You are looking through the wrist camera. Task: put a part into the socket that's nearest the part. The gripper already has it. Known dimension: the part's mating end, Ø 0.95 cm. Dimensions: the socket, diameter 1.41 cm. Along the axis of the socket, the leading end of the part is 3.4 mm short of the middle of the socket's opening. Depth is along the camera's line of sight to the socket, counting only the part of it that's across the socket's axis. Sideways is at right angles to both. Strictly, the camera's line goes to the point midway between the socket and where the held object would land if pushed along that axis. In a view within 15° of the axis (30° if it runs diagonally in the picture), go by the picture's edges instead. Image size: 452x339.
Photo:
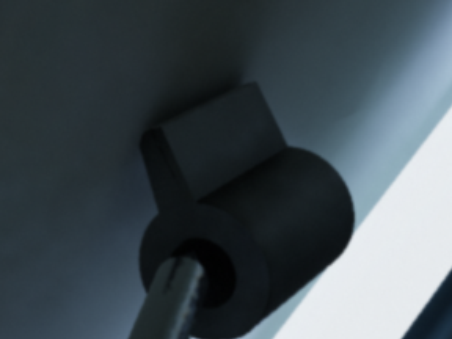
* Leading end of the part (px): (192, 253)
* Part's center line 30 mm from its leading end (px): (164, 330)
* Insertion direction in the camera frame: [0.49, -0.29, 0.82]
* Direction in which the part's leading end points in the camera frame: [0.17, -0.39, 0.90]
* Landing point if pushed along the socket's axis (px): (201, 248)
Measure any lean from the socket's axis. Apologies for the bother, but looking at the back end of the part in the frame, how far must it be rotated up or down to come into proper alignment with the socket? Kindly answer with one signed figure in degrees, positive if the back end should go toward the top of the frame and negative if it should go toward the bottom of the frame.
+15°
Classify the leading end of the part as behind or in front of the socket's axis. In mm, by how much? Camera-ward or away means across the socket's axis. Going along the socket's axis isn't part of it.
In front, 2.9 mm
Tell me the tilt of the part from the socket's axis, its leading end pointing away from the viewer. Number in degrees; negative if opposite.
+13
